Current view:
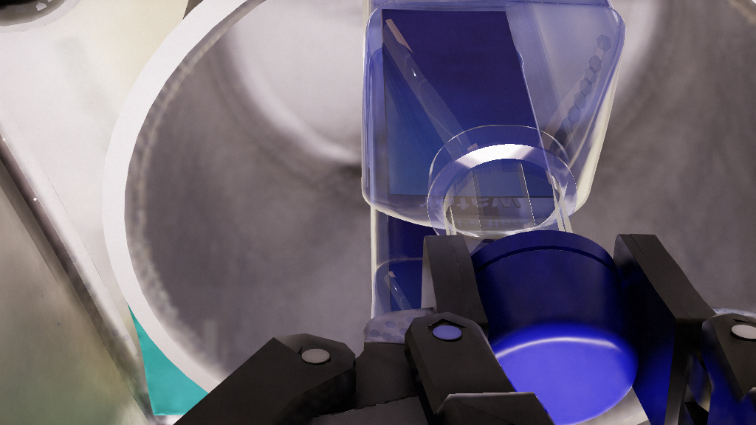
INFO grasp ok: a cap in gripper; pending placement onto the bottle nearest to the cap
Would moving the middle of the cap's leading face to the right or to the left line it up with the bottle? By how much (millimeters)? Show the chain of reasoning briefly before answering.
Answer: Leading end at (534, 289), bottle at (515, 273)
Gap along the axis ≈ 5.2 mm
Pushed straight on, it lands at (530, 270)
Its miss has a component of 15.9 px to the right
Scale that way ≈ 5.15 px/mm
Offset = 15.9 / 5.15 = 3.1 mm
Final answer: left, 3.1 mm

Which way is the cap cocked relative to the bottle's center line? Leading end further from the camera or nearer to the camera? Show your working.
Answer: Leading end at (534, 289)
20 mm back along its center line: (550, 374)
If it were straight, that would be at (552, 371)
The difference has a component of 2.6 px further from the camera
At about 3.62 px/mm, that's 2.6 / 3.62 = 0.7 mm
Its rear end leans asin(0.7 / 20) = 2° that way, so its leading end points nearer to the camera
Final answer: nearer

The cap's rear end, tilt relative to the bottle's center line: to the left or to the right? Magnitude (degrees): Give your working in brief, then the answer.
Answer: Leading end at (534, 289)
20 mm back along its center line: (550, 374)
If it were straight, that would be at (552, 371)
The difference has a component of 2.4 px to the left
At about 5.79 px/mm, that's 2.4 / 5.79 = 0.4 mm
Its rear end leans asin(0.4 / 20) = 1° that way, so its leading end points to the right
Final answer: left, 1 degree

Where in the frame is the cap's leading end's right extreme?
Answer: (618, 275)

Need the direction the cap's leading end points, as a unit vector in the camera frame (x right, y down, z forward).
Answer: [-0.01, -0.68, 0.73]
